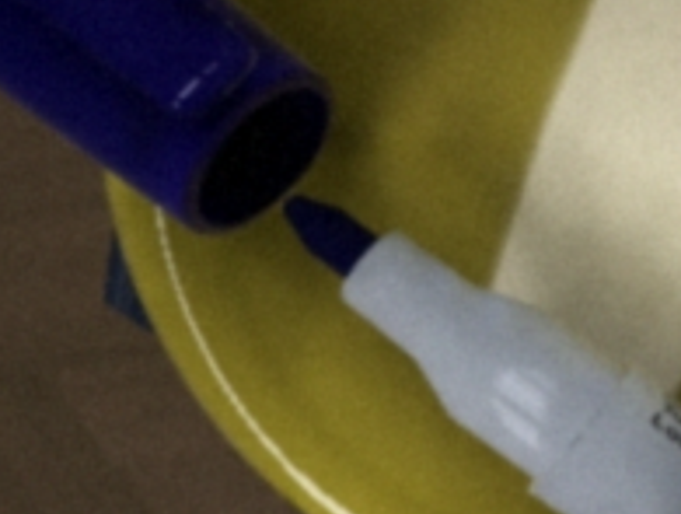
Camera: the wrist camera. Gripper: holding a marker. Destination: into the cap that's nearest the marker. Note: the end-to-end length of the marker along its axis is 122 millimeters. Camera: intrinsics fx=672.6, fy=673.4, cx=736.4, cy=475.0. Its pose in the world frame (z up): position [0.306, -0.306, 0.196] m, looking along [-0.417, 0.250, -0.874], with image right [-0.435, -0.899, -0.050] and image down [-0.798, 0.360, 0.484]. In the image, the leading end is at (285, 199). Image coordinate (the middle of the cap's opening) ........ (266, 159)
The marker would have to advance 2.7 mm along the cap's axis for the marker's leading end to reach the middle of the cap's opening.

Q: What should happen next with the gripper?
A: It's lined up and straight, so push it straight in.
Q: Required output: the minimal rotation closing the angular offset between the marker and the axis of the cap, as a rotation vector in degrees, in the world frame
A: [0, -1, -1]
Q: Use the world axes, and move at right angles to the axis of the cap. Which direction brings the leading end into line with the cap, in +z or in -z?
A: -z
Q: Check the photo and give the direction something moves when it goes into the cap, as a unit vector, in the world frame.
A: [0.93, 0.36, 0.02]
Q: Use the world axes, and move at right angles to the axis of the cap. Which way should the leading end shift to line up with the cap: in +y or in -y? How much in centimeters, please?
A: -y, 0.12 cm
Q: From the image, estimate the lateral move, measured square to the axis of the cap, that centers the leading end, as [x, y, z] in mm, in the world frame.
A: [0.5, -1.2, -0.9]
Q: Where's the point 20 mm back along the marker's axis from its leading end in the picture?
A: (500, 364)
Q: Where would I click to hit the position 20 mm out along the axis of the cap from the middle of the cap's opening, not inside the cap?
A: (484, 332)
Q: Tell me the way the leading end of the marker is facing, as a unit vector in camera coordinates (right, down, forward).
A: [-0.74, -0.60, -0.30]
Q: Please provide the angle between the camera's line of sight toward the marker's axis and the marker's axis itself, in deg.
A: 70 degrees
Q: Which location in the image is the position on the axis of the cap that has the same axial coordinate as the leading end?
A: (299, 185)
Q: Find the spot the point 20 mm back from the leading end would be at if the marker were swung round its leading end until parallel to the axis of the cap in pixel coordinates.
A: (499, 366)
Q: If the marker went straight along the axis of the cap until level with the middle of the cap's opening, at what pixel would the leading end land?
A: (252, 174)
